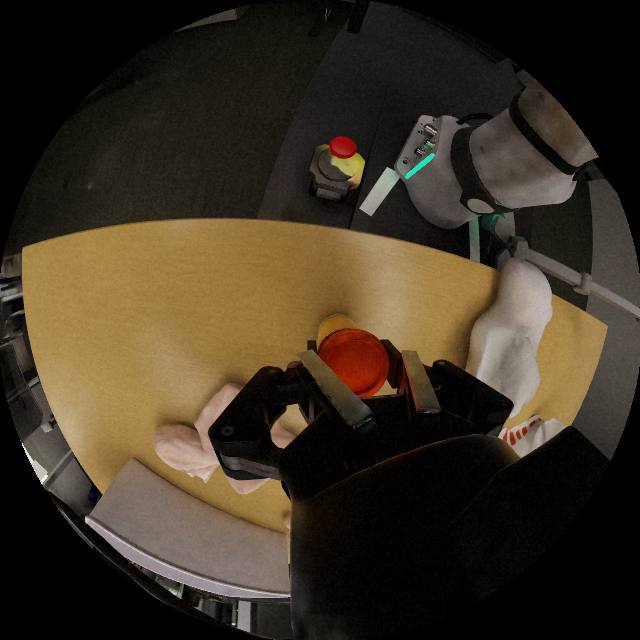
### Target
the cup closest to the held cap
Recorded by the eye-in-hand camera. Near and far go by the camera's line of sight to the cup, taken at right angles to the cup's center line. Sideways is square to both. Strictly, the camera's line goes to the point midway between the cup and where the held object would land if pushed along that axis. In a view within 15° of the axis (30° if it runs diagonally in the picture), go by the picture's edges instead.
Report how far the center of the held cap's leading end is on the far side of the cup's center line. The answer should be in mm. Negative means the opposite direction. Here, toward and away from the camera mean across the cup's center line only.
-0.4
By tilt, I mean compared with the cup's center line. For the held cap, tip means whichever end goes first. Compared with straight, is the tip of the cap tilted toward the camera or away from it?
The tip is tilted 9° away from the camera.
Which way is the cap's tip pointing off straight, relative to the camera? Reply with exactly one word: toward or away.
away
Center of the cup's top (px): [346, 355]
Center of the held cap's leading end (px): [352, 365]
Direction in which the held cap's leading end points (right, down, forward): [-0.09, -0.08, 0.99]
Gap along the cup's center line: 19.2 mm
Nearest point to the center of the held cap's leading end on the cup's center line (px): [352, 366]
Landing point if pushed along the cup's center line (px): [346, 354]
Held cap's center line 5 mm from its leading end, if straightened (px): [354, 368]
